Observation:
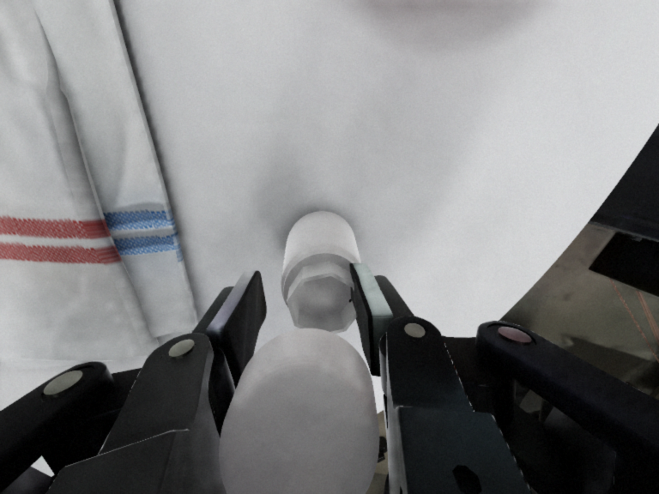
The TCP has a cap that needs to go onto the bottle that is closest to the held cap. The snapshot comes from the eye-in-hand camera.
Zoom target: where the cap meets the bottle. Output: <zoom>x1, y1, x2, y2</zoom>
<zoom>170, 194, 470, 494</zoom>
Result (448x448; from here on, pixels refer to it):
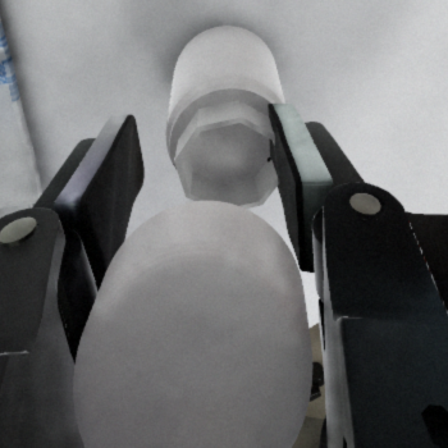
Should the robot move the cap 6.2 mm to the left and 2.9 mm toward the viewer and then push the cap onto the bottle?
No. That move goes the wrong way. Tilt the cap's tail end 24.0° away from the viewer, pivoting on its leading end. Move the cap 6.2 mm to the right and 2.9 mm toward the viewer. Then guide it straight on.
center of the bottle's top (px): (231, 168)
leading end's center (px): (202, 311)
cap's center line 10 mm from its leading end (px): (197, 357)
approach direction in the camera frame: [-0.07, -0.33, 0.94]
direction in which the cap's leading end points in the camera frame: [-0.05, 0.08, 1.00]
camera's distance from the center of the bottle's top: 8.9 cm
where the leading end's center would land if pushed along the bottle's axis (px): (206, 179)
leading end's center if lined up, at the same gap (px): (241, 295)
